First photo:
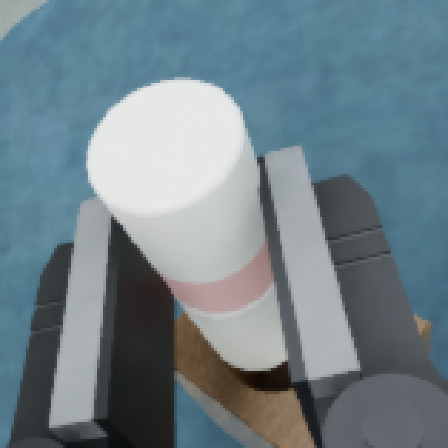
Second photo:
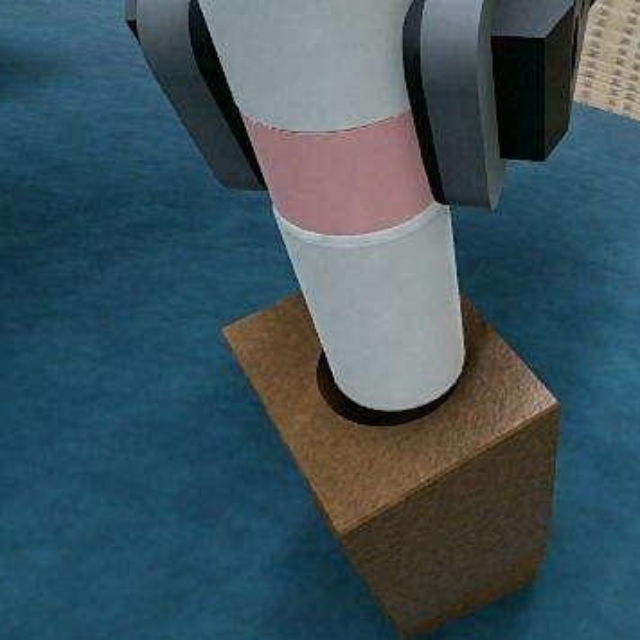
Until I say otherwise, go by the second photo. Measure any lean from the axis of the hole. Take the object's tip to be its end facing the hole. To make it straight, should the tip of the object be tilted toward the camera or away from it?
The tip should be tilted 4° away from the camera.
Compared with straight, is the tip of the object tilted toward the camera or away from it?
The tip is tilted 4° toward the camera.
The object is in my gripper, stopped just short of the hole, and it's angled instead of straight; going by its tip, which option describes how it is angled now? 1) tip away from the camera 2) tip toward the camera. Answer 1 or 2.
2
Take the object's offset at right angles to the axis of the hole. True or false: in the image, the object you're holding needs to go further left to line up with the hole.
True
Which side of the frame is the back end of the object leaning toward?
Right
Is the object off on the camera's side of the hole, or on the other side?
the camera's side
